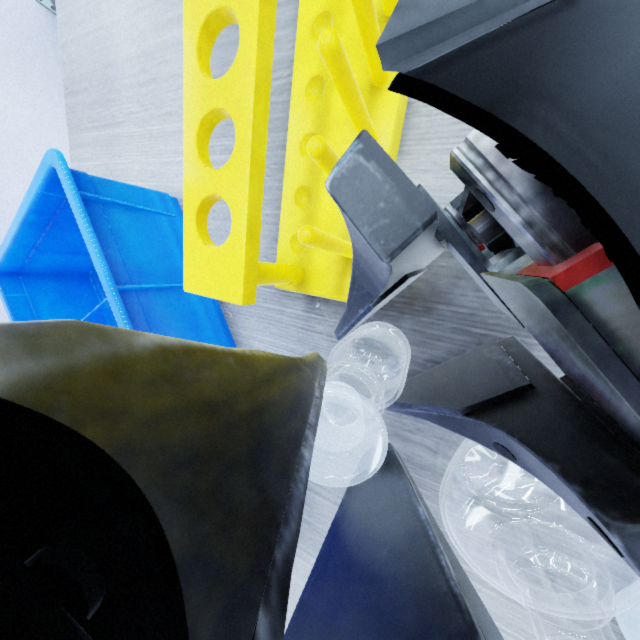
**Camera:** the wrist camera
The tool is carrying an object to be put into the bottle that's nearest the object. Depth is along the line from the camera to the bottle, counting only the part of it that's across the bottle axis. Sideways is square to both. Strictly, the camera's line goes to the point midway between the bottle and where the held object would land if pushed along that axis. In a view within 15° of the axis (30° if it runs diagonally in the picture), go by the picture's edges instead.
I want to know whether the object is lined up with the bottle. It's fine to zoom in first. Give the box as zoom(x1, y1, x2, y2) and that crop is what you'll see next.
zoom(270, 340, 400, 470)
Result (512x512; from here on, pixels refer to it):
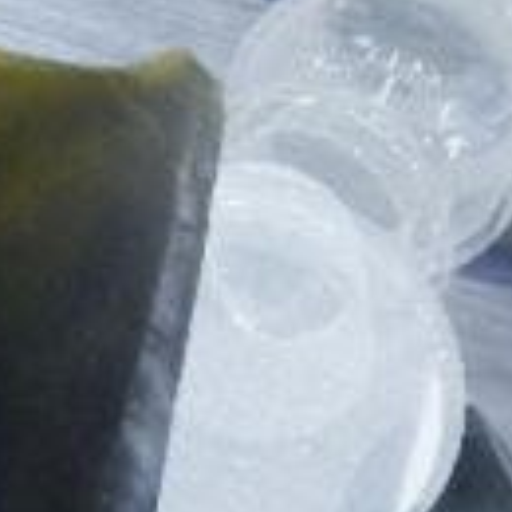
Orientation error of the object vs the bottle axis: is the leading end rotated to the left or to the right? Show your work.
Leading end at (263, 253)
20 mm back along its center line: (236, 376)
If it were straight, that would be at (186, 361)
The difference has a component of 50.0 px to the right
At about 11.81 px/mm, that's 50.0 / 11.81 = 4.2 mm
Its tail end leans asin(4.2 / 20) = 12° that way, so its leading end points to the left
So: left
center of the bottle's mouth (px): (300, 232)
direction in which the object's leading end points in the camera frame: [0.19, -0.20, 0.96]
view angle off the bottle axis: 33°
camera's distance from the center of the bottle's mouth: 11.2 cm
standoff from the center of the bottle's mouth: 6.4 mm
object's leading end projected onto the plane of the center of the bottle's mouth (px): (283, 226)
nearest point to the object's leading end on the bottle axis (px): (282, 260)
